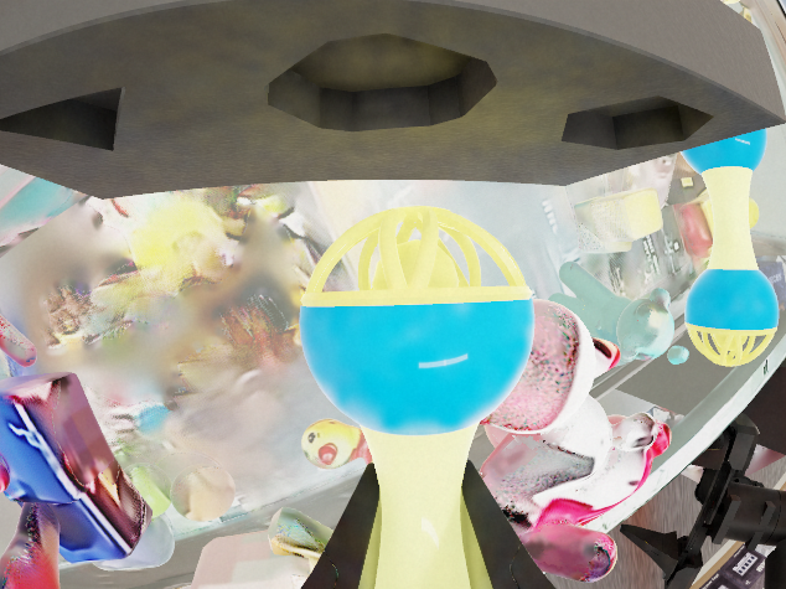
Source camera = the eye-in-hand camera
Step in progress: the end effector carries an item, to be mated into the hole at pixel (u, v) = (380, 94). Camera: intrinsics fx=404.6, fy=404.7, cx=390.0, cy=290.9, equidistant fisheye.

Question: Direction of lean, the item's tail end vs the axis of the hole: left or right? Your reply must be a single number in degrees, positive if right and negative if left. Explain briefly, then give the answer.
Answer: Leading end at (413, 208)
50 mm back along its center line: (418, 388)
If it were straight, that would be at (420, 385)
The difference has a component of 1.9 px left
At about 3.54 px/mm, that's 1.9 / 3.54 = 0.5 mm
Its tail end leans asin(0.5 / 50) = 1° that way, so its leading end points right
Answer: -1
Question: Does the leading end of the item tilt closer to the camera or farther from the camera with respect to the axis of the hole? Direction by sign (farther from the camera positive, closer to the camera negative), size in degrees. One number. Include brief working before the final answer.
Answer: Leading end at (413, 208)
50 mm back along its center line: (418, 388)
If it were straight, that would be at (420, 385)
The difference has a component of 3.6 px closer to the camera
At about 1.03 px/mm, that's 3.6 / 1.03 = 3.5 mm
Its tail end leans asin(3.5 / 50) = 4° that way, so its leading end points farther from the camera
Answer: 4
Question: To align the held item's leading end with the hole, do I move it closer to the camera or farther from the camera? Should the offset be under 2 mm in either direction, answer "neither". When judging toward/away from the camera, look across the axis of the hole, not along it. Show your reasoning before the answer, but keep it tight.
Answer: Leading end at (413, 208), hole at (380, 94)
Gap along the axis ≈ 22.7 mm
Pushed straight in, it lands at (408, 131)
Its miss has a component of 37.5 px farther from the camera
Scale that way ≈ 1.4 px/mm
Offset = 37.5 / 1.4 = 26.8 mm
Answer: Closer
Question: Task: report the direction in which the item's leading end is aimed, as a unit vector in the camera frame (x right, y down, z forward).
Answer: [-0.03, -1.00, 0.01]
